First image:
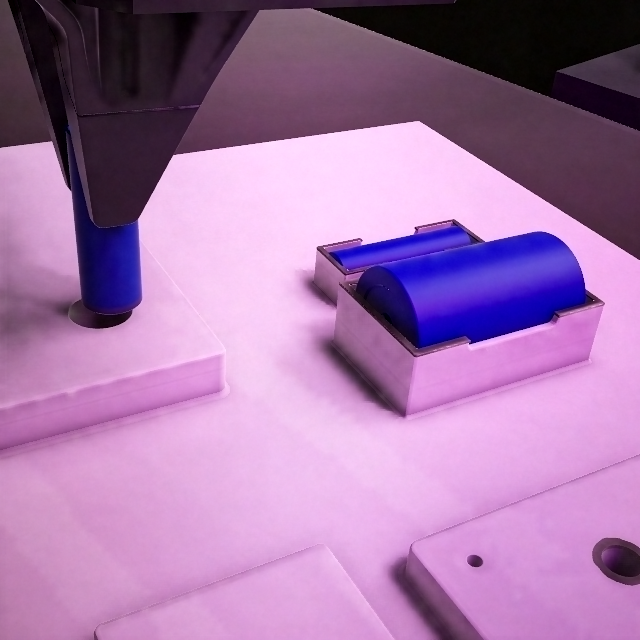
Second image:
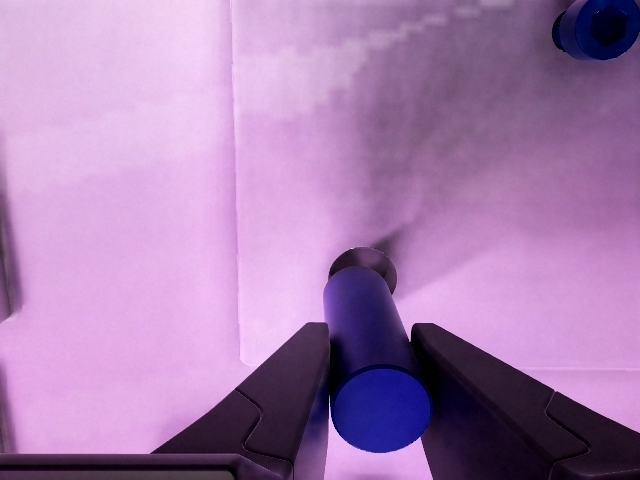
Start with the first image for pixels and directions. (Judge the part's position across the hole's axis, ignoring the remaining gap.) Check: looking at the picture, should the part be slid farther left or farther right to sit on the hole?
Farther left
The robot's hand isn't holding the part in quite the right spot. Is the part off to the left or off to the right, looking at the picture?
It's off to the right.
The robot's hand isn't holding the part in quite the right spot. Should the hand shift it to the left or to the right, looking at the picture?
It should shift it to the left.
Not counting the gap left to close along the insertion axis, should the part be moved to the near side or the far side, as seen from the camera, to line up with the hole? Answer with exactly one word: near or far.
far
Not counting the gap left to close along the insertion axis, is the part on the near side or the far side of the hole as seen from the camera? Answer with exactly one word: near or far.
near
